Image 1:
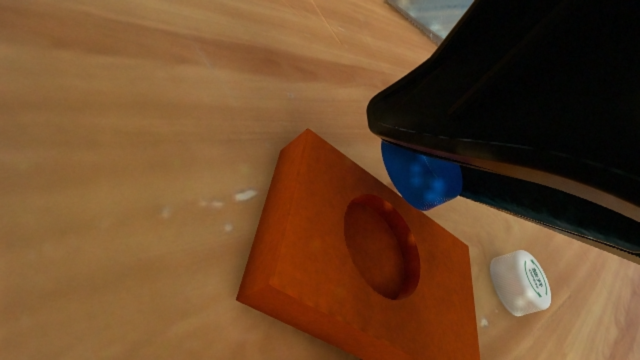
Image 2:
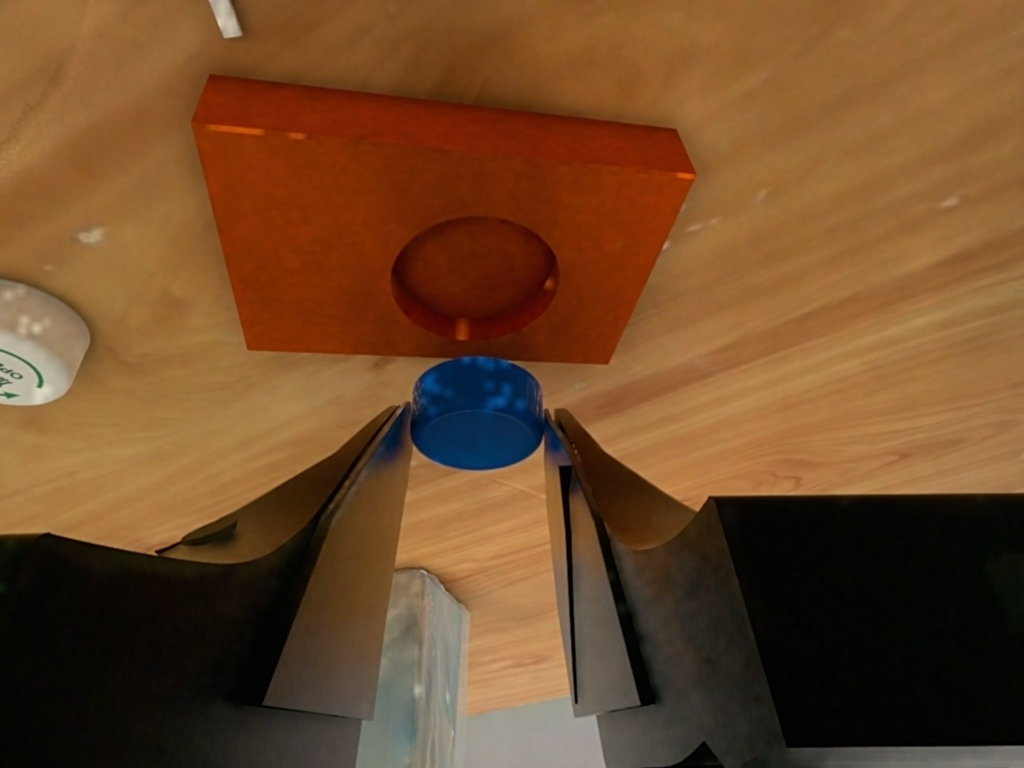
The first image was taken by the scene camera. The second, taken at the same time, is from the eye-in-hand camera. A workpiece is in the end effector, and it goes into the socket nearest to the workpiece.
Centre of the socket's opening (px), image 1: (384, 244)
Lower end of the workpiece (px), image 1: (408, 169)
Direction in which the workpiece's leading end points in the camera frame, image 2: [-0.02, -0.80, 0.60]
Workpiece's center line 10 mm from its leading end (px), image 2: (477, 433)
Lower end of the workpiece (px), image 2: (477, 397)

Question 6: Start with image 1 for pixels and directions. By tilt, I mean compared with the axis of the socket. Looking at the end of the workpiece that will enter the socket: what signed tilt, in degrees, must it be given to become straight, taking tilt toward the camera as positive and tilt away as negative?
-3°

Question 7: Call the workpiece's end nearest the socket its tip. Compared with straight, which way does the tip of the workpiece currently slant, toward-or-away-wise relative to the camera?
Toward the camera
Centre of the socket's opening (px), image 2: (476, 284)
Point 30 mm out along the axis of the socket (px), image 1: (463, 209)
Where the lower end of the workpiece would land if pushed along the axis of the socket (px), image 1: (382, 185)

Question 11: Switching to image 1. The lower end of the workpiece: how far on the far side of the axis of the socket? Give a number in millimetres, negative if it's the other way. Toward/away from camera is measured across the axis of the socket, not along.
16

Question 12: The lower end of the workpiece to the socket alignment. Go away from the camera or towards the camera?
Towards
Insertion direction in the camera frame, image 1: [-0.64, 0.43, 0.63]

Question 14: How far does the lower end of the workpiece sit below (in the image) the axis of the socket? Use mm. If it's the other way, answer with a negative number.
-18

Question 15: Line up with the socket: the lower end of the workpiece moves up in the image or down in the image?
Down
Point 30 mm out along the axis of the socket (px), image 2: (484, 398)

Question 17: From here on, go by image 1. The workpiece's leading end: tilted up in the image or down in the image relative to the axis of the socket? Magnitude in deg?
Up, 2°
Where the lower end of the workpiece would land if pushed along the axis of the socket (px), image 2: (475, 356)
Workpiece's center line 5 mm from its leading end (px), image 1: (421, 163)

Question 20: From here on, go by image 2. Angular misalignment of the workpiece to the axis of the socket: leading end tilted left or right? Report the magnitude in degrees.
Right, 4°

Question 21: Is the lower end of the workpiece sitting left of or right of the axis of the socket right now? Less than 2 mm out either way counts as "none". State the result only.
none

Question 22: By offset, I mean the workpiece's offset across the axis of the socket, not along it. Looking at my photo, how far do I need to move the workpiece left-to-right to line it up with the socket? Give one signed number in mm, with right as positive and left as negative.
+1 mm
